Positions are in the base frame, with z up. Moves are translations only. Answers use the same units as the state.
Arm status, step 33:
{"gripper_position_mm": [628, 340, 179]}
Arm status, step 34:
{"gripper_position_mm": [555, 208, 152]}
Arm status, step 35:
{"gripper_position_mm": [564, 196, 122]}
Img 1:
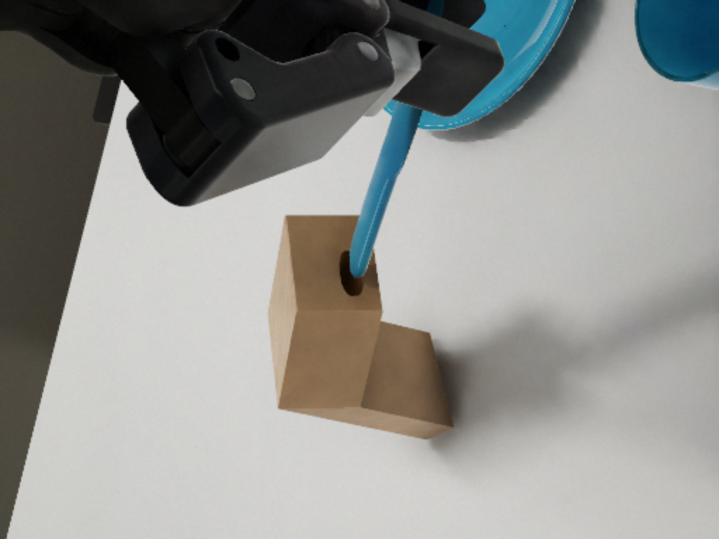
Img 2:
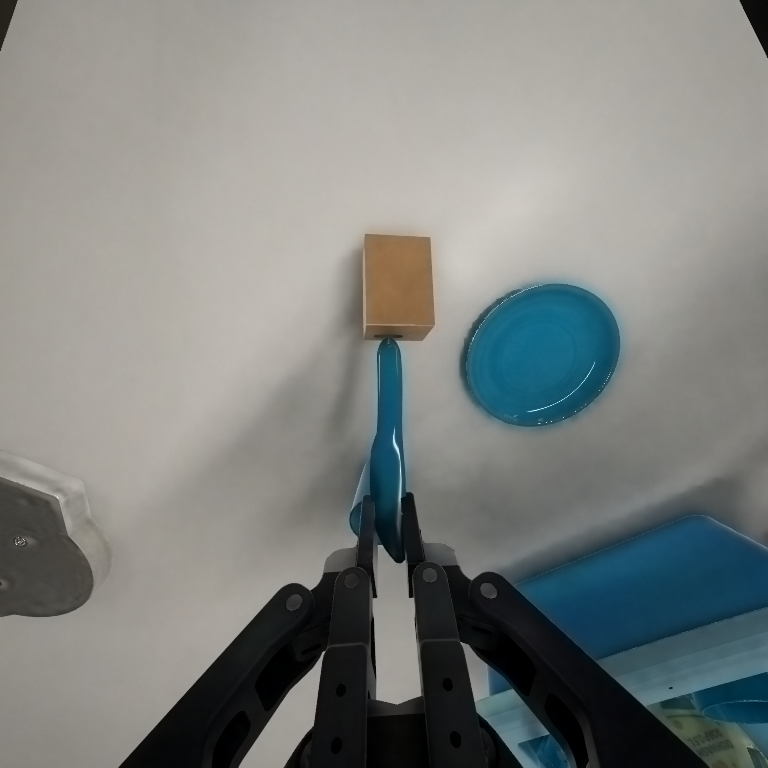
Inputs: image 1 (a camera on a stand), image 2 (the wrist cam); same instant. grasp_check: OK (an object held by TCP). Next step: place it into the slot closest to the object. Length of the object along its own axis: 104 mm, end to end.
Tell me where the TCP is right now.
[564, 196, 122]
